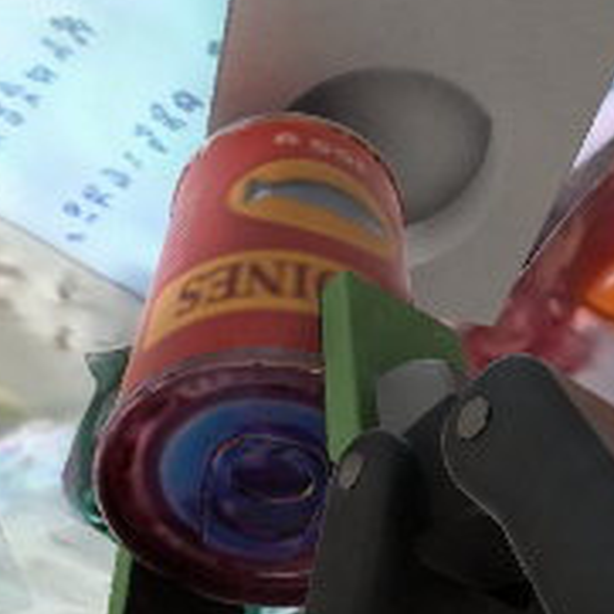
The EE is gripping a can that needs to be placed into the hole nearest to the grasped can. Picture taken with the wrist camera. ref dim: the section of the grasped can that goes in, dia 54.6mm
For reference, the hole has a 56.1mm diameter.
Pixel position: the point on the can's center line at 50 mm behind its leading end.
[275, 353]
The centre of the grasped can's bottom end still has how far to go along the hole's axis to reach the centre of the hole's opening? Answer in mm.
4 mm
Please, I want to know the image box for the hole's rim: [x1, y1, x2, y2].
[258, 67, 502, 271]
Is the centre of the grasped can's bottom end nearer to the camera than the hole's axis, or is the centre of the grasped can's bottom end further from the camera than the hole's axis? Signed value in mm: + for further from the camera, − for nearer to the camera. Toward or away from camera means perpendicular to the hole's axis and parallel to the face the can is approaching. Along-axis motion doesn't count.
8
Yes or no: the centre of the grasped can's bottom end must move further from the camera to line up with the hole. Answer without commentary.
No
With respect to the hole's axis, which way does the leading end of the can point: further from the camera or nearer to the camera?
Further
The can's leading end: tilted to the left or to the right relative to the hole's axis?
Right
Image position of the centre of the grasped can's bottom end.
[287, 221]
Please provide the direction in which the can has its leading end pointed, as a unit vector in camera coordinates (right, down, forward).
[0.06, -0.54, 0.84]
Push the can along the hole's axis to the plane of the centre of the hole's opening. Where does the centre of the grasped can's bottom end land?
[287, 212]
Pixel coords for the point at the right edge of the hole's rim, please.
[503, 171]
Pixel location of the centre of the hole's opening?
[379, 178]
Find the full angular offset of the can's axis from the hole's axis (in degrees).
7°
